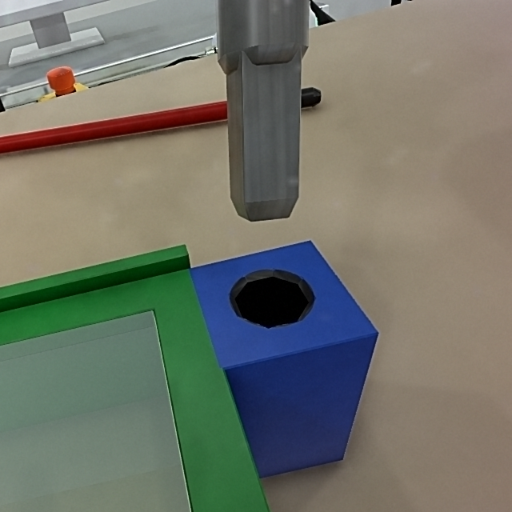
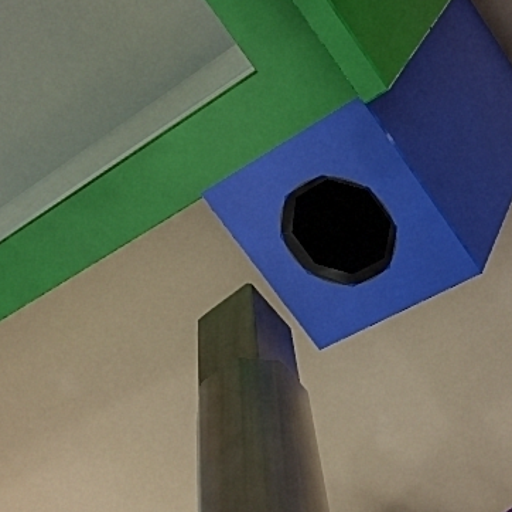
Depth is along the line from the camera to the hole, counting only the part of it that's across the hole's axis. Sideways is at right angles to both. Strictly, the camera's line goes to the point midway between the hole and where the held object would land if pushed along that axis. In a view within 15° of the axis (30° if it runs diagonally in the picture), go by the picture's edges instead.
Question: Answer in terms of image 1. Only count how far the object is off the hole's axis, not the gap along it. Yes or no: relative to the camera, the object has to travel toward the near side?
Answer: No
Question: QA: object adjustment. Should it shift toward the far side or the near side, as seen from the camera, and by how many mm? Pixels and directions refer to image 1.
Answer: Far side, 5 mm
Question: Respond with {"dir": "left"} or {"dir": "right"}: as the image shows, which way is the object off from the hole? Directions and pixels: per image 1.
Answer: {"dir": "left"}
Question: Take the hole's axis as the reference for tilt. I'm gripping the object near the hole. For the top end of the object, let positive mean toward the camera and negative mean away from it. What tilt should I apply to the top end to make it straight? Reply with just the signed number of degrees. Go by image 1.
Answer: 25
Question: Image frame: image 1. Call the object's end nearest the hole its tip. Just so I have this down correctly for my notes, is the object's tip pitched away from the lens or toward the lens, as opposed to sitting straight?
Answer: Toward
